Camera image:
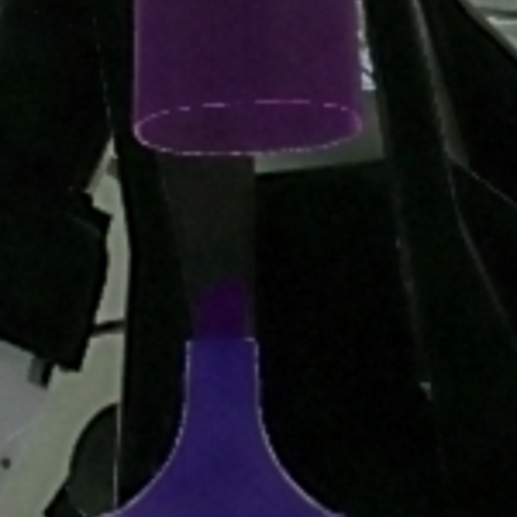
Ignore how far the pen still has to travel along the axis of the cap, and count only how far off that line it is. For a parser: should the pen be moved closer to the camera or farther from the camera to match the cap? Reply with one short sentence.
It should be moved farther from the camera.
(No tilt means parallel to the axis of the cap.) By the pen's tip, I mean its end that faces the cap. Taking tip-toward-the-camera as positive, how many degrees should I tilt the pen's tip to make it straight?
-10 degrees
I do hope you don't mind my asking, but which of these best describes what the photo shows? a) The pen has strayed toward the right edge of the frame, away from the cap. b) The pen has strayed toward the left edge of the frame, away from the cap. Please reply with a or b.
b
